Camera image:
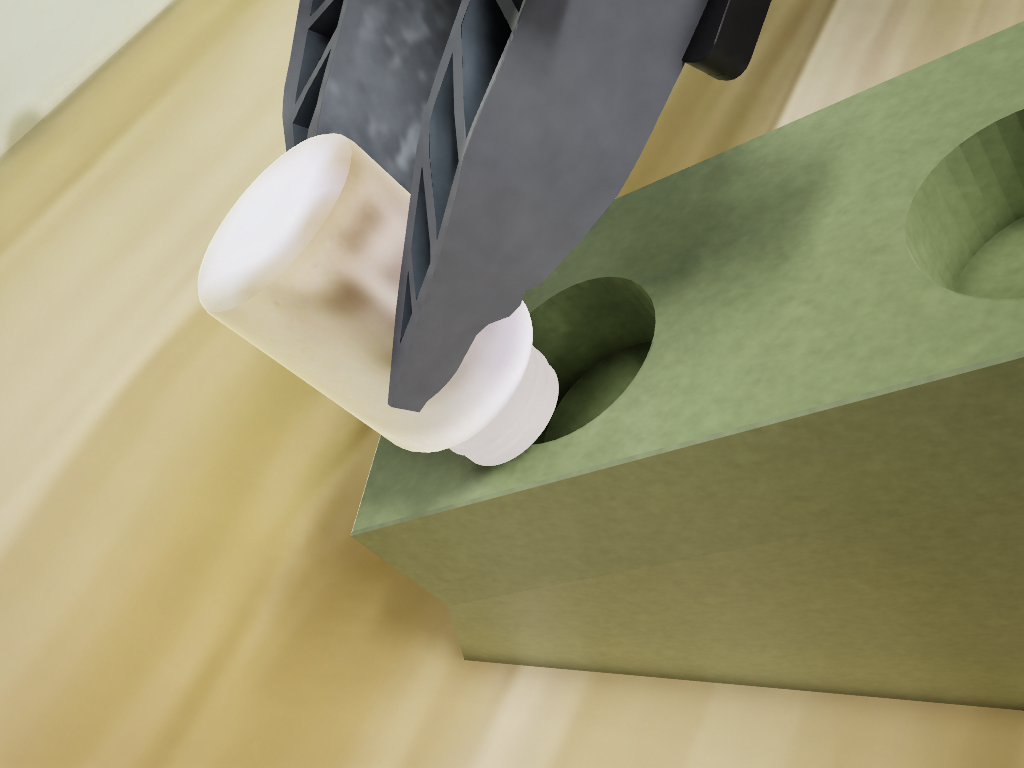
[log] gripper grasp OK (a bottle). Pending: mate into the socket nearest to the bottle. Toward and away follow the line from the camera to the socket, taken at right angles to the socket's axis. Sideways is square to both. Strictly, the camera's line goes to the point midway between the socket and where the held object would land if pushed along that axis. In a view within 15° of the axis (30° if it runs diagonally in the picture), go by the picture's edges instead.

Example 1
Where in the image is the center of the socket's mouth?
[564, 357]

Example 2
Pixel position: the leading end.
[509, 411]

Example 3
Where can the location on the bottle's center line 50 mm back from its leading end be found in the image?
[298, 241]

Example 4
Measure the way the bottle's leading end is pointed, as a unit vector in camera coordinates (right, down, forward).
[0.62, 0.52, 0.59]

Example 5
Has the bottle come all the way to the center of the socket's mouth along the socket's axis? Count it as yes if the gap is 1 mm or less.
yes

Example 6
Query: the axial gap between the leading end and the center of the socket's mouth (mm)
1 mm

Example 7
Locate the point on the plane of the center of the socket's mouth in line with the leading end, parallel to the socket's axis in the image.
[511, 414]

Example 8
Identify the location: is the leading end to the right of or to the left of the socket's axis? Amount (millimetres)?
left, 14 mm

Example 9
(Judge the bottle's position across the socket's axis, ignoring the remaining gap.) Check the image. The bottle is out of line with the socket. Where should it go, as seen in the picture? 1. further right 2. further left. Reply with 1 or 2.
1

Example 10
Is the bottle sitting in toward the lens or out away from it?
in

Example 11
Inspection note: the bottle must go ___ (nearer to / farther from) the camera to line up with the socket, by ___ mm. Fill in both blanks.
Farther from, 1 mm

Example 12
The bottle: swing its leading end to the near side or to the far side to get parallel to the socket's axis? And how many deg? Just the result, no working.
near side, 1.2 deg

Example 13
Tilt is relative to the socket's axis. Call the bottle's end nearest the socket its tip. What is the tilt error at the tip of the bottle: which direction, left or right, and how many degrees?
Right, 3.7°

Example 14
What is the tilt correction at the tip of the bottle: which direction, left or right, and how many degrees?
Left, 3.7°
